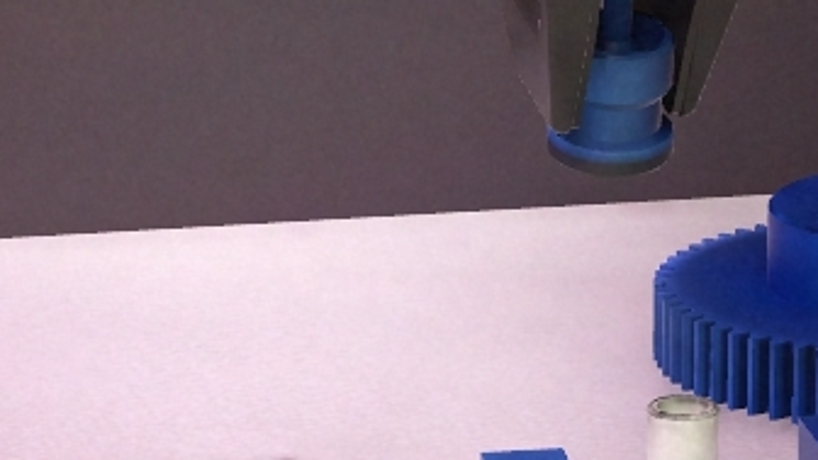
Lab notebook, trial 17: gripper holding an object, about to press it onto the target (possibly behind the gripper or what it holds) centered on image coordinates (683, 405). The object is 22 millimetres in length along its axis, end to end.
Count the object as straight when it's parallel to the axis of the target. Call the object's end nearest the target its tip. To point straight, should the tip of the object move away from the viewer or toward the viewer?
toward

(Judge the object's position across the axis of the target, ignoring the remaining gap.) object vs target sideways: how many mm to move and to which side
8.5 mm, right

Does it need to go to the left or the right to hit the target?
right

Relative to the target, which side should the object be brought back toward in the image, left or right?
Right

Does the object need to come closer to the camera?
No.

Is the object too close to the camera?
Yes.

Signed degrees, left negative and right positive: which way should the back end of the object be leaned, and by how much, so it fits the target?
-3°

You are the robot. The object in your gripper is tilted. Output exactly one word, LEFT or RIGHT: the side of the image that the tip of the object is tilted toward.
LEFT
